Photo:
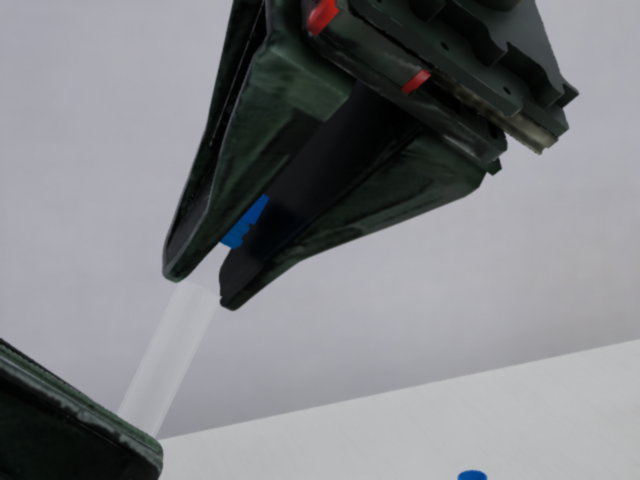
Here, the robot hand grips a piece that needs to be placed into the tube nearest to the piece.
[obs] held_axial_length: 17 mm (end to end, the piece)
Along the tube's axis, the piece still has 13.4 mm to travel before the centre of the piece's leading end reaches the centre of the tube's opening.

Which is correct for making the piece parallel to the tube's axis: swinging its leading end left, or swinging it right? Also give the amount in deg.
Right, 3 deg
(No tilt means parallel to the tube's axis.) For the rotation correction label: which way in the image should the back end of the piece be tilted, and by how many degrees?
Left, 3°
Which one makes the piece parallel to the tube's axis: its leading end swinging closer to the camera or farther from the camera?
Closer
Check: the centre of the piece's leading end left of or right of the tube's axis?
Left
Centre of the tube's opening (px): [201, 287]
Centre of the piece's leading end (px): [219, 241]
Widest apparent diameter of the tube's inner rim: 43 px
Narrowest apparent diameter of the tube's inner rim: 1 px
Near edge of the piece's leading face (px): [219, 242]
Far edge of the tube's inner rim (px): [201, 287]
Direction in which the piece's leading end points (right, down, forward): [-0.47, 0.88, 0.01]
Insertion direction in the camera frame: [-0.42, 0.90, -0.11]
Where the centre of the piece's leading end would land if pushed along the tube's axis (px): [198, 286]
